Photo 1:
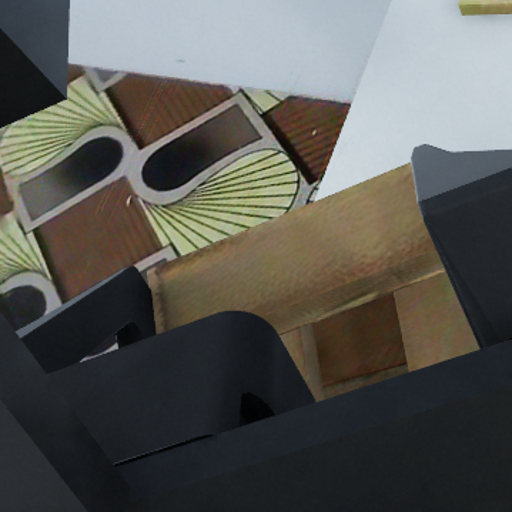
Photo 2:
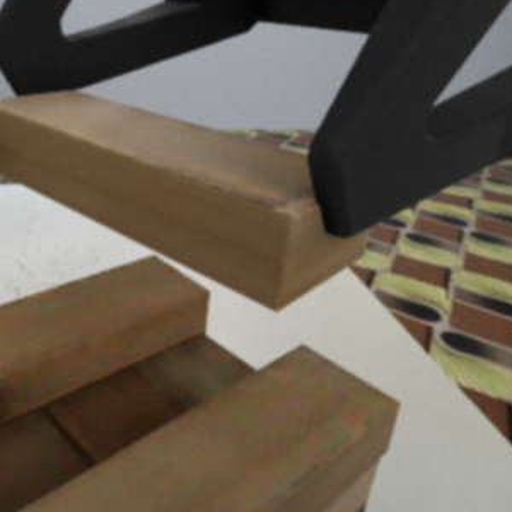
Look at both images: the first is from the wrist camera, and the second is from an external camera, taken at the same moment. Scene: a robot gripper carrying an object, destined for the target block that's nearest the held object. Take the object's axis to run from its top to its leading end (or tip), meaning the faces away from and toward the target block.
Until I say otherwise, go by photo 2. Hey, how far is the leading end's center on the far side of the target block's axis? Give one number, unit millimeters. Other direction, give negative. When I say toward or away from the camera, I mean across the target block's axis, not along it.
2.7

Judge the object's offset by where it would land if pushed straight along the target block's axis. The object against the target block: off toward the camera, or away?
away

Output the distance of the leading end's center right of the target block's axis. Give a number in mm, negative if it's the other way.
0.9

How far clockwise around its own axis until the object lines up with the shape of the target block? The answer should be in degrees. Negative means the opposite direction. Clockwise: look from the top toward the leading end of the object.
5

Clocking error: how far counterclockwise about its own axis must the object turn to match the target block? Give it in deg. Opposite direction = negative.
-5
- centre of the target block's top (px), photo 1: (361, 333)
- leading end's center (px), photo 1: (309, 277)
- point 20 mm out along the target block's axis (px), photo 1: (338, 308)
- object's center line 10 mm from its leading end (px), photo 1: (293, 260)
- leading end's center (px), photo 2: (143, 204)
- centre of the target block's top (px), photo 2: (131, 423)
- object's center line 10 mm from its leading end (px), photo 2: (145, 147)
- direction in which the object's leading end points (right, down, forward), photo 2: [-0.05, 0.91, 0.41]
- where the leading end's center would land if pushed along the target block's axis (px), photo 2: (136, 414)
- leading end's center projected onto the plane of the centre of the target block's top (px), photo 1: (368, 340)
